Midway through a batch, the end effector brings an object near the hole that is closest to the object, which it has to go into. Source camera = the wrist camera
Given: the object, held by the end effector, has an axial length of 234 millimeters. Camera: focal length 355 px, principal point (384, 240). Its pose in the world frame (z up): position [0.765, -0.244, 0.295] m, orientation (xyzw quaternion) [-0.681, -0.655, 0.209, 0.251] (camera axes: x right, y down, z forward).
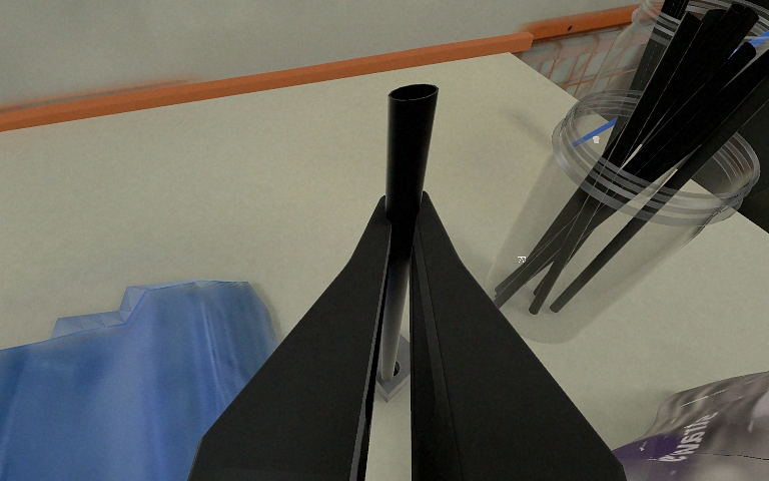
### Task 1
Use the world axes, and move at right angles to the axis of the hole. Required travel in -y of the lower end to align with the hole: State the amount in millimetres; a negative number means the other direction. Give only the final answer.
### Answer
-3.8
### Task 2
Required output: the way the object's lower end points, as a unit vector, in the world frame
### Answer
[-0.10, 0.04, -0.99]
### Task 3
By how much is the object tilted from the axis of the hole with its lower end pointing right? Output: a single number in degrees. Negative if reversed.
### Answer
1
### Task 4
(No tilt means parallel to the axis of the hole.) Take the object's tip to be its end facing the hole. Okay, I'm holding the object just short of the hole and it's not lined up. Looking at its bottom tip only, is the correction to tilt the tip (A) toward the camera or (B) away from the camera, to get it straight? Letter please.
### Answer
A
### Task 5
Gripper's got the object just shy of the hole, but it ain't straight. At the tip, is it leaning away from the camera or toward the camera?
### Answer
Away
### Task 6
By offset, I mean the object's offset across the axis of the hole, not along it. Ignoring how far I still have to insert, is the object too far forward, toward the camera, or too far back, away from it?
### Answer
It's too far forward.
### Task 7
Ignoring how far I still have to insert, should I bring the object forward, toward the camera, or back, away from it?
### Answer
I should bring it back.
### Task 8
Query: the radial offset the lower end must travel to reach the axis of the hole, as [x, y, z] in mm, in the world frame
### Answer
[-7.7, 3.8, 0.0]
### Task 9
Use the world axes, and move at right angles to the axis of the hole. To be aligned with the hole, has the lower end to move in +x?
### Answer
No
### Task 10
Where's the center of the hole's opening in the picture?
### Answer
(391, 367)
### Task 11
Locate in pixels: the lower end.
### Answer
(387, 375)
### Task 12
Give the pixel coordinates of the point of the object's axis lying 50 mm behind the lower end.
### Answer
(388, 358)
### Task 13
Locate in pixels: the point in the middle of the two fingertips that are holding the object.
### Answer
(402, 206)
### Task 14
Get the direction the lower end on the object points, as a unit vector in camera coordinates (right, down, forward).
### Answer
[-0.01, 0.53, 0.85]
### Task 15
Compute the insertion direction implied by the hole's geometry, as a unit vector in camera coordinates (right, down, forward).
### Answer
[-0.04, 0.62, 0.79]
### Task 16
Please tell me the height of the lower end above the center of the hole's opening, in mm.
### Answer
5.9 mm
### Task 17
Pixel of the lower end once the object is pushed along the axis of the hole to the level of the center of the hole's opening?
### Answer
(386, 378)
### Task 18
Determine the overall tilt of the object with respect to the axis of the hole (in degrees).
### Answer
6 degrees
